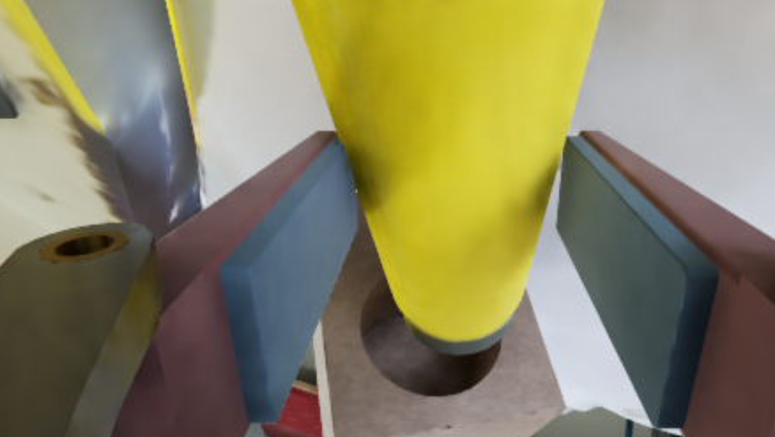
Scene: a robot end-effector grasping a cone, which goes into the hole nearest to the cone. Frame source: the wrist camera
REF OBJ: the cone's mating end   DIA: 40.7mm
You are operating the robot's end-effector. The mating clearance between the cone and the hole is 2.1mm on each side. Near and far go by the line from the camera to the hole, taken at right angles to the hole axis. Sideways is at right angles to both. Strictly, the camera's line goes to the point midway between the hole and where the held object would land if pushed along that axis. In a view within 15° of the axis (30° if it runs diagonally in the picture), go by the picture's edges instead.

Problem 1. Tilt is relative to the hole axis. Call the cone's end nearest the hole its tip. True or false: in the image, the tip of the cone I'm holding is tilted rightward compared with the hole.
True
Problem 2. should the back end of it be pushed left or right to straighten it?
right
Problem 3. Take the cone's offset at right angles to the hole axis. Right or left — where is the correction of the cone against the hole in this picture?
Left
